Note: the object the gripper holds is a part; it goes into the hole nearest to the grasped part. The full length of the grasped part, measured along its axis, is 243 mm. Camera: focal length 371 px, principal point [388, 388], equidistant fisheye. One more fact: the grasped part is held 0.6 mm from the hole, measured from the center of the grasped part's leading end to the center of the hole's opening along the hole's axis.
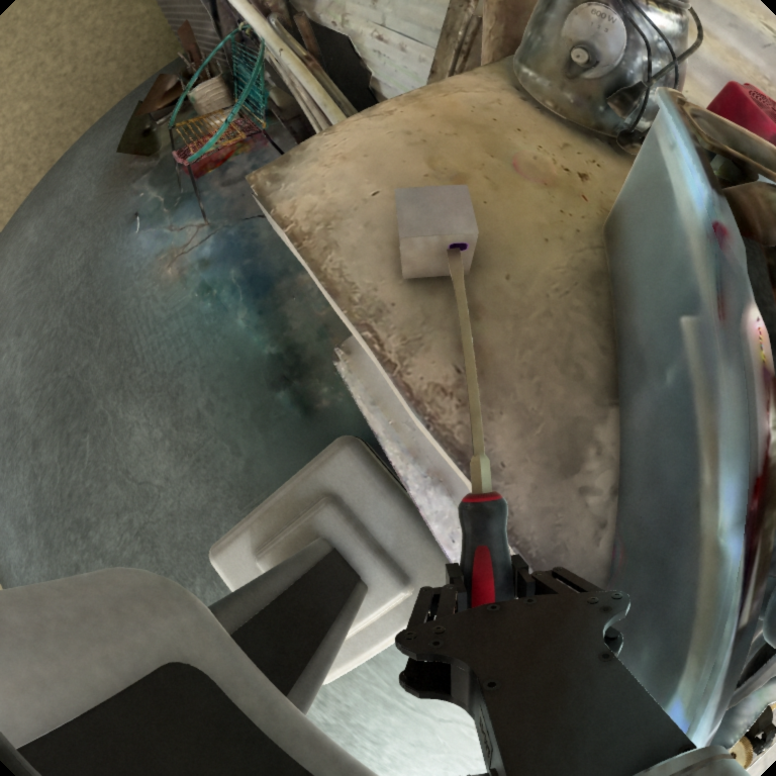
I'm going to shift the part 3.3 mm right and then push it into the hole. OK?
Yes. It's already straight, so go ahead.
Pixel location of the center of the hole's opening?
[458, 247]
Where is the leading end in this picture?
[453, 248]
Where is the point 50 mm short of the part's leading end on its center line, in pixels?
[465, 326]
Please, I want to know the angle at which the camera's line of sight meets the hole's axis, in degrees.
57 degrees
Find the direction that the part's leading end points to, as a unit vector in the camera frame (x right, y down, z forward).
[-0.07, -0.98, 0.20]
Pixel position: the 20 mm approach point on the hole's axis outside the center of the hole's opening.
[463, 275]
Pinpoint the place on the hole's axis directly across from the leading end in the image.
[458, 247]
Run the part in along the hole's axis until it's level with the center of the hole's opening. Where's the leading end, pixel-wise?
[452, 248]
